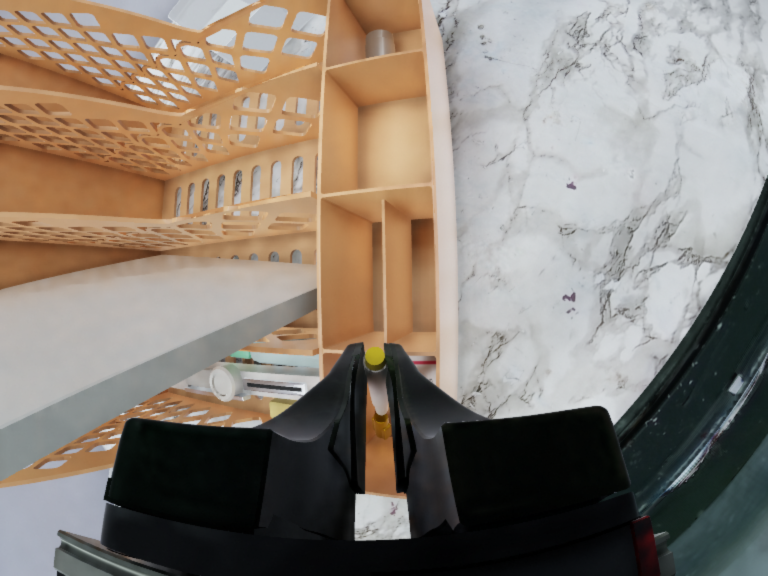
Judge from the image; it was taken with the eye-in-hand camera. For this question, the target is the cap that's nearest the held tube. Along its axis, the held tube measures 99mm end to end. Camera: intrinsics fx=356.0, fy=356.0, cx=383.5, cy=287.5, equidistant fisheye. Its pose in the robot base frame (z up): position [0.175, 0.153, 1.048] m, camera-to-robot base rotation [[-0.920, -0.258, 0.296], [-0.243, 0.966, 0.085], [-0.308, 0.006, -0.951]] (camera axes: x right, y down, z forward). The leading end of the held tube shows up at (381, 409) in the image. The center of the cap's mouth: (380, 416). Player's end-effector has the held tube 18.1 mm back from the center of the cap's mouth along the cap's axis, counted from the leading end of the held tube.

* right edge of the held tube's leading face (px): (387, 409)
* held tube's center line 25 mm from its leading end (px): (380, 400)
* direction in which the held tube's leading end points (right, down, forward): [0.02, 0.51, 0.86]
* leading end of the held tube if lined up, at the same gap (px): (379, 405)
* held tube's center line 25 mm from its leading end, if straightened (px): (380, 390)

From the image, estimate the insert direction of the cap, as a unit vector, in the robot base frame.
[0.00, 0.73, -0.68]

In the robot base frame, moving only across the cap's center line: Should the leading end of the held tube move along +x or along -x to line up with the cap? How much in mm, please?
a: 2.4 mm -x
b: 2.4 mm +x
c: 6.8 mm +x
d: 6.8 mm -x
b

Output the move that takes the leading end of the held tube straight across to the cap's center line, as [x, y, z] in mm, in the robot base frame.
[2.4, -1.5, -1.6]

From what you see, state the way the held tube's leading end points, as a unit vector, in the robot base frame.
[0.10, 0.57, -0.82]

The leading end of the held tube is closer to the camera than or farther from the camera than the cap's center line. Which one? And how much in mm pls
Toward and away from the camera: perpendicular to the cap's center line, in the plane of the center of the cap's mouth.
3.1 mm closer

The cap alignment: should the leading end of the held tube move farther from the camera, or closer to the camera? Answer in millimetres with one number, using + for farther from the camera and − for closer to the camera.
+3.1

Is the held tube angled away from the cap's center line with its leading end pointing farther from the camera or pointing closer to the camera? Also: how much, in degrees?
14° farther
